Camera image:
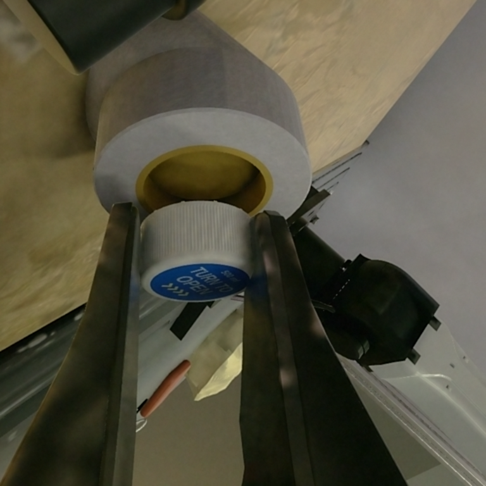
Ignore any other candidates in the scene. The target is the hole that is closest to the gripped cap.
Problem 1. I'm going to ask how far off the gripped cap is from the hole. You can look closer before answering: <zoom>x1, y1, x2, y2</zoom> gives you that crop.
<zoom>110, 90, 320, 300</zoom>
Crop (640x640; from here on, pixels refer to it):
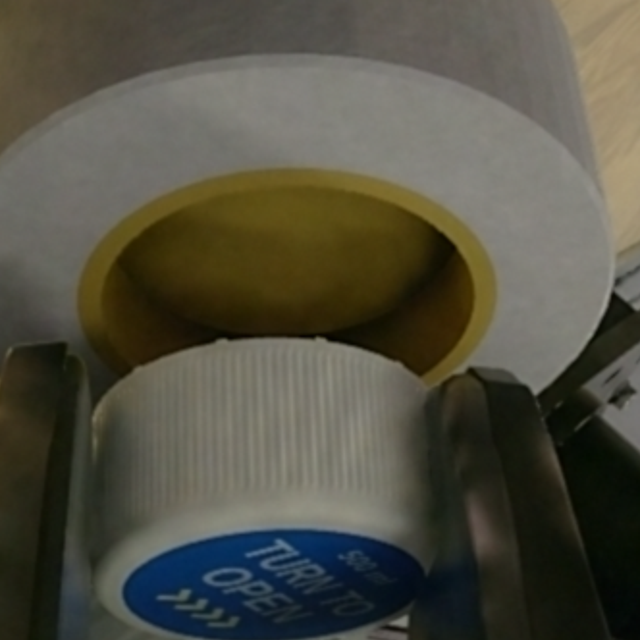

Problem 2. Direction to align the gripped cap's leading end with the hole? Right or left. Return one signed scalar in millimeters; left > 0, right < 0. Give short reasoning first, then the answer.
Leading end at (268, 428), hole at (290, 314)
Gap along the axis ≈ 6.0 mm
Pushed straight in, it lands at (266, 372)
Its miss has a component of 27.3 px left
Scale that way ≈ 11.51 px/mm
Offset = 27.3 / 11.51 = 2.4 mm
=> -2.4

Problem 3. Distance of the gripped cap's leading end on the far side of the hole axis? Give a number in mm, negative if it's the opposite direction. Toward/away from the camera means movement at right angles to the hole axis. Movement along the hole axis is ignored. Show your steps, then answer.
Leading end at (268, 428), hole at (290, 314)
Gap along the axis ≈ 6.0 mm
Pushed straight in, it lands at (266, 372)
Its miss has a component of 57.2 px farther from the camera
Scale that way ≈ 6.74 px/mm
Offset = 57.2 / 6.74 = 8.5 mm
=> 8.5

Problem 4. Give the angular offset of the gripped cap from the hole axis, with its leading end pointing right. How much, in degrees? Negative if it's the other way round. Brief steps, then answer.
Leading end at (268, 428)
10 mm back along its center line: (273, 532)
If it were straight, that would be at (272, 529)
The difference has a component of 0.8 px right
At about 11.98 px/mm, that's 0.8 / 11.98 = 0.1 mm
Its back end leans asin(0.1 / 10) = 1° that way, so its leading end points left
=> -1

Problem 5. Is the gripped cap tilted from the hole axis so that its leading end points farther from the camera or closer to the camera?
Closer

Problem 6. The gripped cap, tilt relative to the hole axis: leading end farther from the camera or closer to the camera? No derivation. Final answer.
Closer
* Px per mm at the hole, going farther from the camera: 7.2
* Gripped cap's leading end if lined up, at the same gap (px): (293, 372)
